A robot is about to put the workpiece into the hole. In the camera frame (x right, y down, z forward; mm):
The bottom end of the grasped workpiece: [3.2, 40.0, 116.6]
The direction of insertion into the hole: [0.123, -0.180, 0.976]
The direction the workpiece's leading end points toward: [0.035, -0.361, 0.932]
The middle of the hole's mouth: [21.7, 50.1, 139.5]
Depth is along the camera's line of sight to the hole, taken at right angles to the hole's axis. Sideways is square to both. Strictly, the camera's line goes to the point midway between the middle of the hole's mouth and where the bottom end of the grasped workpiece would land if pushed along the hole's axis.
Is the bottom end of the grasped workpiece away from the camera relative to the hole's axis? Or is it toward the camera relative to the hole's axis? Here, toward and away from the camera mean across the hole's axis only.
toward
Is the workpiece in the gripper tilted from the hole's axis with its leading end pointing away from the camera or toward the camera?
toward
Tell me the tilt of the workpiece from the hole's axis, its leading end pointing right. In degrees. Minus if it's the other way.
-5.3
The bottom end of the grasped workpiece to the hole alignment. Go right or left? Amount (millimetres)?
16.3 mm right
